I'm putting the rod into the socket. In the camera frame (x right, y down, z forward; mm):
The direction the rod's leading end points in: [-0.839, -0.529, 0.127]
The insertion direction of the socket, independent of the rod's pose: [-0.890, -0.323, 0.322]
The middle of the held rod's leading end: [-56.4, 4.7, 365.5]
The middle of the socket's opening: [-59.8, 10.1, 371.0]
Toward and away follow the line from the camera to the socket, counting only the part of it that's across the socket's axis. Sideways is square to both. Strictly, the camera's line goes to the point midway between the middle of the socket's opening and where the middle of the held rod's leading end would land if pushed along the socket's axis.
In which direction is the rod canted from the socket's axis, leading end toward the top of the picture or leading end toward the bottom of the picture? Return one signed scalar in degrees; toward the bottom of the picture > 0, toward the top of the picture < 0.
-11.2

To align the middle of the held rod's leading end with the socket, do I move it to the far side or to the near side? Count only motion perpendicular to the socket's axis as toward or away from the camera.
far side

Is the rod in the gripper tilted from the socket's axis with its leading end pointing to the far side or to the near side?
near side

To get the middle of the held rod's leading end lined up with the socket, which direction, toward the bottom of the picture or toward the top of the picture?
down
